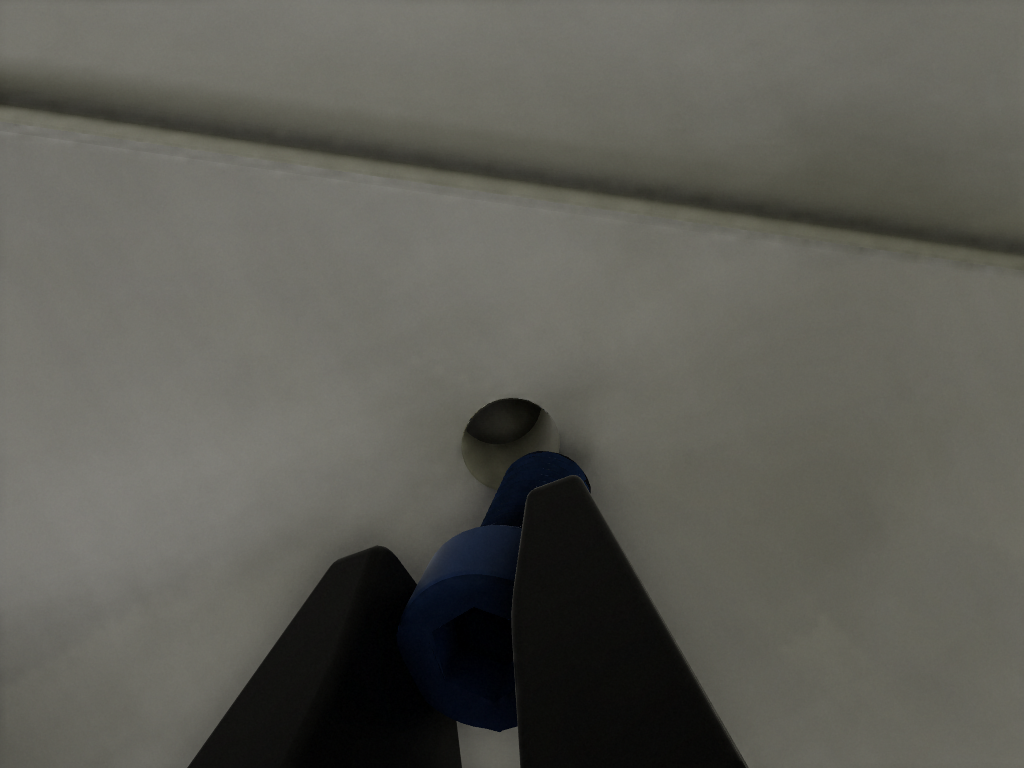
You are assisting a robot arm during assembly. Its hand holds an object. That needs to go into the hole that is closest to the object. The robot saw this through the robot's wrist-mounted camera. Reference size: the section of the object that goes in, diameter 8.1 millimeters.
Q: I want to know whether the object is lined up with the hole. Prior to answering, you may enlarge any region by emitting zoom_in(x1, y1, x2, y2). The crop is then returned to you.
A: zoom_in(380, 410, 700, 730)
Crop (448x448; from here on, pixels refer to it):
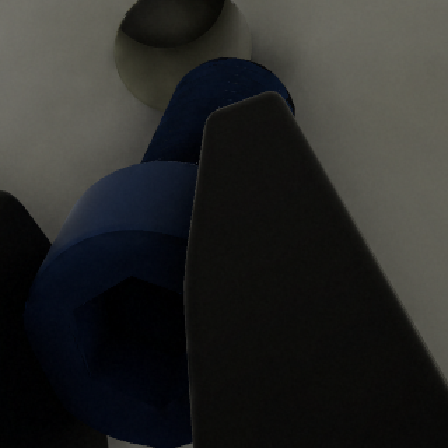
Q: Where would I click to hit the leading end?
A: (233, 111)
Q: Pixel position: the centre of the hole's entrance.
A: (183, 49)
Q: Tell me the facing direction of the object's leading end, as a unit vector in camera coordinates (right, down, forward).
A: [0.18, -0.33, 0.93]
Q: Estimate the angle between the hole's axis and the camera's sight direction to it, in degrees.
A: 20°
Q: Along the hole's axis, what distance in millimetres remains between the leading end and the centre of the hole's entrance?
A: 3.3 mm
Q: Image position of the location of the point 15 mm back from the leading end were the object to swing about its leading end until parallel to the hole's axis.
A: (266, 206)
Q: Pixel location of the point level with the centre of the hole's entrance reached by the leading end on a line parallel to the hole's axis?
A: (227, 94)
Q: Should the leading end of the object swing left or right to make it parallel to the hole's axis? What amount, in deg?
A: left, 16°
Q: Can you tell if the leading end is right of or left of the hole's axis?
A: right
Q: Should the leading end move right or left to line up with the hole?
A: left
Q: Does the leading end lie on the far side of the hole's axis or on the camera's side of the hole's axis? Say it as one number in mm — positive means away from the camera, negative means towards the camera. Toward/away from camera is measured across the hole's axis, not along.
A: 4.0
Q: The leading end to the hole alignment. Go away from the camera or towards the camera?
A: towards
